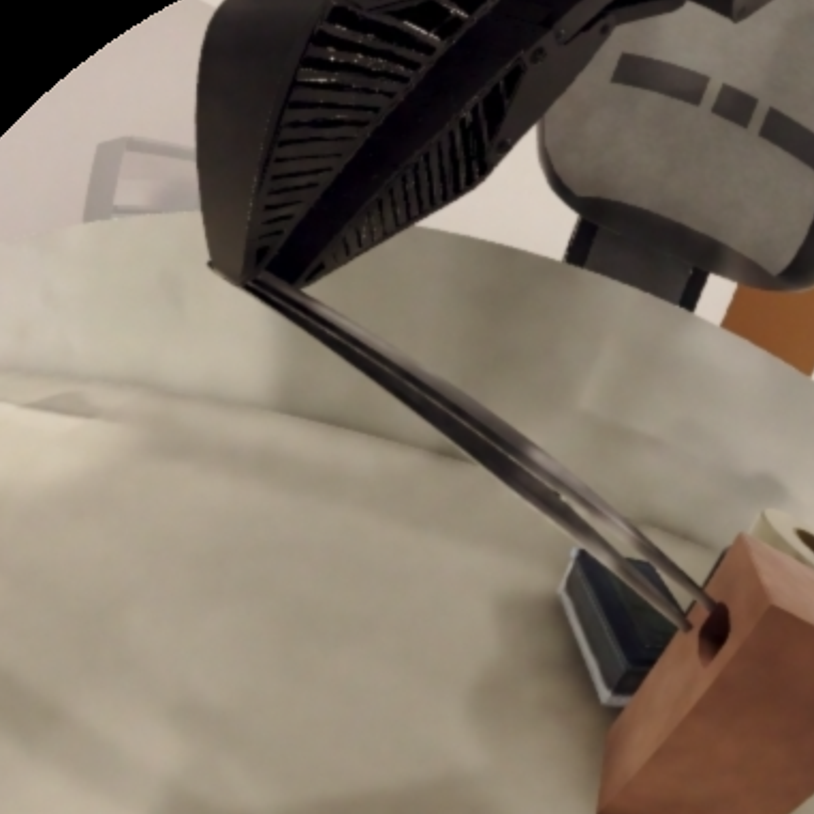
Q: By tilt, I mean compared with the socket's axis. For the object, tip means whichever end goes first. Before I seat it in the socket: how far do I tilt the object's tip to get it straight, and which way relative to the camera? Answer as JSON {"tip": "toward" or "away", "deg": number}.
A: {"tip": "toward", "deg": 2}
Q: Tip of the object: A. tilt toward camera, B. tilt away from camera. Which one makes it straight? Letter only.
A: A
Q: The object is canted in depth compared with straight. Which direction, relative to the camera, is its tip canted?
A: Away from the camera
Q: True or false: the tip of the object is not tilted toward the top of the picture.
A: True
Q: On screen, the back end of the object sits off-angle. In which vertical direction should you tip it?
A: Down
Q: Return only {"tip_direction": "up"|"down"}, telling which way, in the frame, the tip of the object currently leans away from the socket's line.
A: {"tip_direction": "down"}
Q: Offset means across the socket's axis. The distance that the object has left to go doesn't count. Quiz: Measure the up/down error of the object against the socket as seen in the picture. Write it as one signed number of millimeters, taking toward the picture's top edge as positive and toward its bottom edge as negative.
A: +1 mm
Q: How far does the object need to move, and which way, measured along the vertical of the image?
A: 1 mm toward the bottom
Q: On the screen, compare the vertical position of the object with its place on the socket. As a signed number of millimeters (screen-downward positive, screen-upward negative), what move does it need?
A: +1 mm
